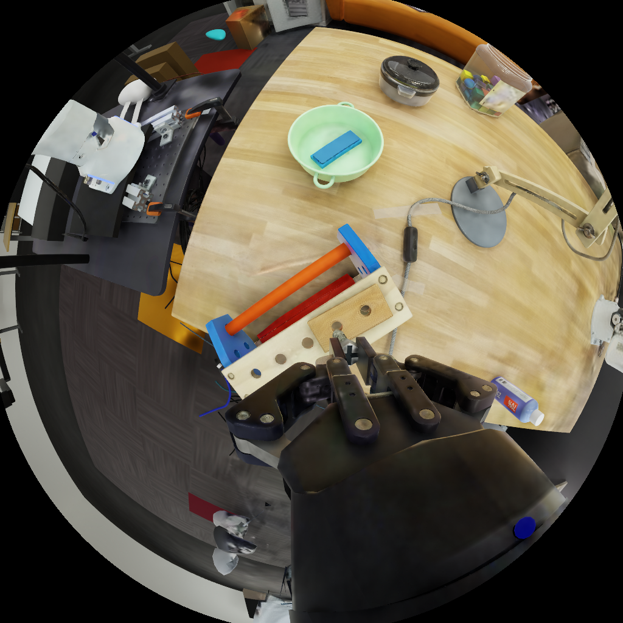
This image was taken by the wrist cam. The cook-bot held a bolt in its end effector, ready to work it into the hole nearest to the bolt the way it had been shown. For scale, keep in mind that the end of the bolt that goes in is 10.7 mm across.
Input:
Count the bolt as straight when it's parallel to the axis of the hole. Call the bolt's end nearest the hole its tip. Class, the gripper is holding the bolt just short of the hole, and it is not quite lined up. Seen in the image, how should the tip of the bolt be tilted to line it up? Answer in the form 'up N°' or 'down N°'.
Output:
down 5°
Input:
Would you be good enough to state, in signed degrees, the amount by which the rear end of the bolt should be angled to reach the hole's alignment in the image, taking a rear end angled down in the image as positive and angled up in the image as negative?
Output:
-5°
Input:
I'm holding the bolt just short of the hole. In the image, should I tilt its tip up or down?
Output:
Down
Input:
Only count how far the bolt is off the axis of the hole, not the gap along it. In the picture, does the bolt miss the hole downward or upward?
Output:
It misses upward in the picture.
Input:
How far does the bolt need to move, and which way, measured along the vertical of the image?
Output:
2.6 mm toward the bottom
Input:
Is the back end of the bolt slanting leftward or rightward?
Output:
It slants rightward.
